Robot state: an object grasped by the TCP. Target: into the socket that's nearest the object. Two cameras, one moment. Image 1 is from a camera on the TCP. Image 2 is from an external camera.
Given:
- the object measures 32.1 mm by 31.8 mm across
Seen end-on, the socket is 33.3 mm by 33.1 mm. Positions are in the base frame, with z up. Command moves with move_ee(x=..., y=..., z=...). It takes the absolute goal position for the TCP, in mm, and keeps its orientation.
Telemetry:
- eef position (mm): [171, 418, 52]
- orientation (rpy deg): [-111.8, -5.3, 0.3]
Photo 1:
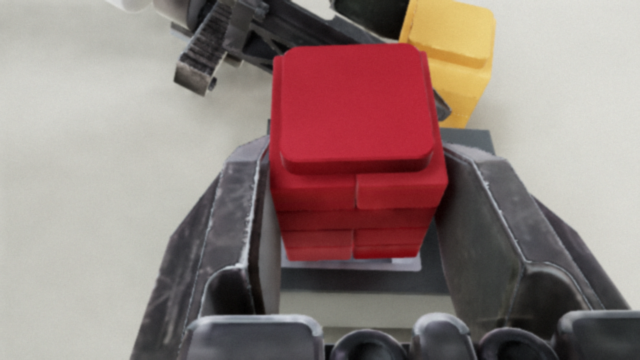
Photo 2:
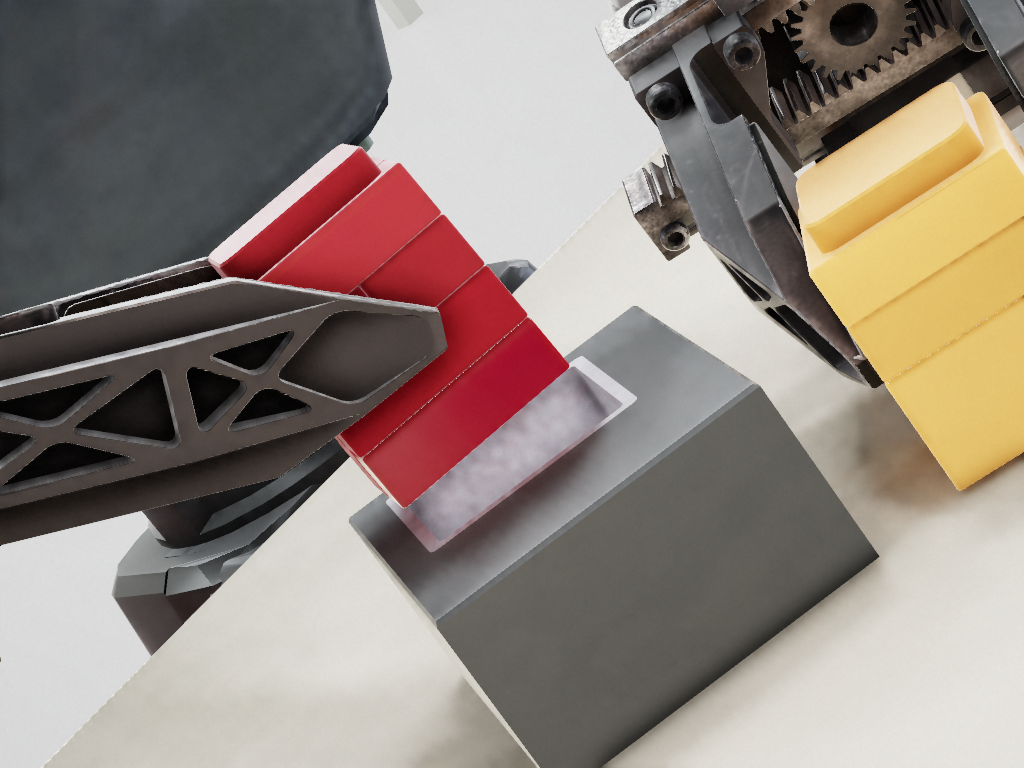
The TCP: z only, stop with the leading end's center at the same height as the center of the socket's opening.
move_ee(x=171, y=418, z=46)
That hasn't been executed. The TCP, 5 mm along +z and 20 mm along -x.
move_ee(x=151, y=418, z=57)
